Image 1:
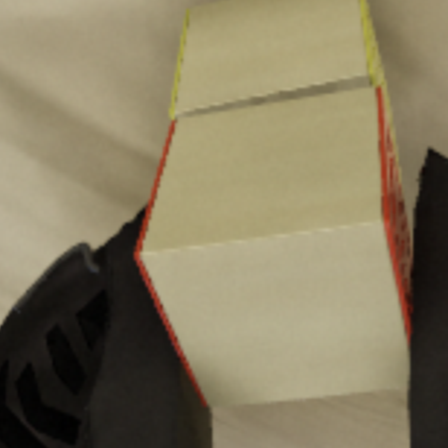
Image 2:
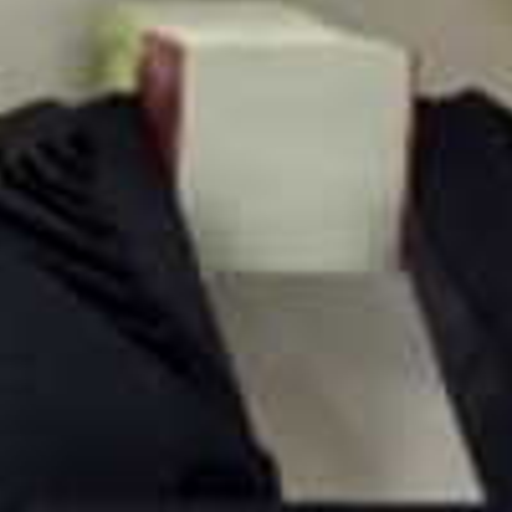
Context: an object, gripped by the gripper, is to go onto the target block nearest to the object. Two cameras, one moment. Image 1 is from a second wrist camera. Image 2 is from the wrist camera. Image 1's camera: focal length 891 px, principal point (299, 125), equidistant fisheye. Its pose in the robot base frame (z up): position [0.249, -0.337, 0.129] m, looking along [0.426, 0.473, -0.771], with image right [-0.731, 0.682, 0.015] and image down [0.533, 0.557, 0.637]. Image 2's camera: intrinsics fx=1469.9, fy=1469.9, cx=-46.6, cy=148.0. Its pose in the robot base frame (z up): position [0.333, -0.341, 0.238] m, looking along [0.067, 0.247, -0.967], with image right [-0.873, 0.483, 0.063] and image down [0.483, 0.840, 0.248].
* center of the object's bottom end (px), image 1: (297, 183)
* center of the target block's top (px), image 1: (293, 167)
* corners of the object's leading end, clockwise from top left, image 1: (172, 118), (381, 83), (411, 241), (225, 266)
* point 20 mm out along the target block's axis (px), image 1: (295, 267)
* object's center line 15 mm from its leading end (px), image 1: (291, 251)
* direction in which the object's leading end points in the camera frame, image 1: [0.04, -0.56, 0.83]
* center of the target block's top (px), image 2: (231, 126)
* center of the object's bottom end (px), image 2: (241, 130)
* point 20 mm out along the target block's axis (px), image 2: (268, 160)
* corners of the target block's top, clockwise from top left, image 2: (133, 28), (339, 28), (325, 219), (126, 221)
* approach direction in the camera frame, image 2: [-0.06, -0.25, 0.97]
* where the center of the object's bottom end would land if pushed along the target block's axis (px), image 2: (235, 124)
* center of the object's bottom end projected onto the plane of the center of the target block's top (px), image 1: (296, 165)
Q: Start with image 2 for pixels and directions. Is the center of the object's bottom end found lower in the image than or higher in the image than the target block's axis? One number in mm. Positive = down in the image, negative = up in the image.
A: -0.3
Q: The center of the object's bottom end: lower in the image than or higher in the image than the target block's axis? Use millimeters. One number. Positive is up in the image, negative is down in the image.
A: +0.3
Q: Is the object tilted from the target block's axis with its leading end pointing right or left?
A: right
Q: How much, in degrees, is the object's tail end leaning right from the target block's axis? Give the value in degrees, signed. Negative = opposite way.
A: -2
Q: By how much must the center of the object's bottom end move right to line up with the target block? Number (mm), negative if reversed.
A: -0.6
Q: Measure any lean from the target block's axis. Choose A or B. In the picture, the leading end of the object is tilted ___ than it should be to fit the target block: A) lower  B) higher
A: A
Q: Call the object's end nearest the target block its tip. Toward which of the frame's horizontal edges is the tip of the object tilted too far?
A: Toward the bottom edge
